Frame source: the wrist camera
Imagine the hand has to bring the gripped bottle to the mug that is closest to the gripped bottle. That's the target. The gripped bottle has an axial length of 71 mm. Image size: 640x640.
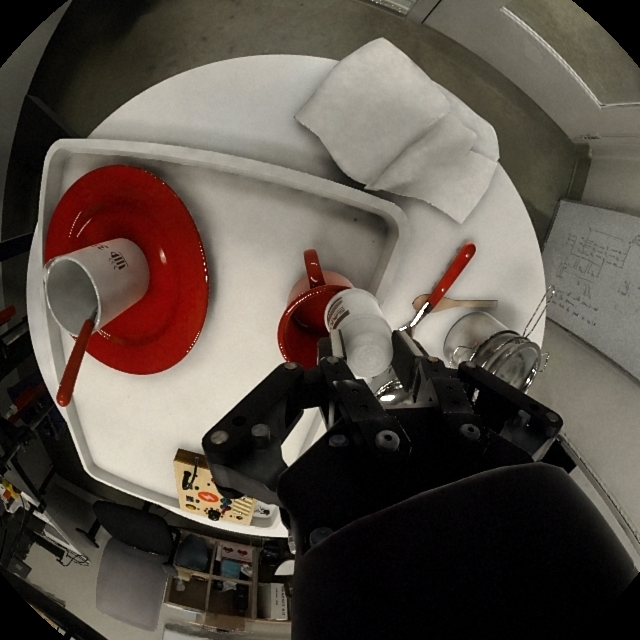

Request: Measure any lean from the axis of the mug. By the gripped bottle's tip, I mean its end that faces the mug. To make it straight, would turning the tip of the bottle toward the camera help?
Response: Yes
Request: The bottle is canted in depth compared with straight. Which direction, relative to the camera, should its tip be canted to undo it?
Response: Toward the camera
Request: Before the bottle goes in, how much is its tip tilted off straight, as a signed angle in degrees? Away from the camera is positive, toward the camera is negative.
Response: +3.5°
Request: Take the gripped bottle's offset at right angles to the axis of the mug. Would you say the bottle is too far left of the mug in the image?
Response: No
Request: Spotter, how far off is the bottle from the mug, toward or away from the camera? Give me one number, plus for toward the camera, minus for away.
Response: +17.7 mm
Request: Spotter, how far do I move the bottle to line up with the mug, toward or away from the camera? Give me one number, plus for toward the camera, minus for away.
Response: -17.7 mm
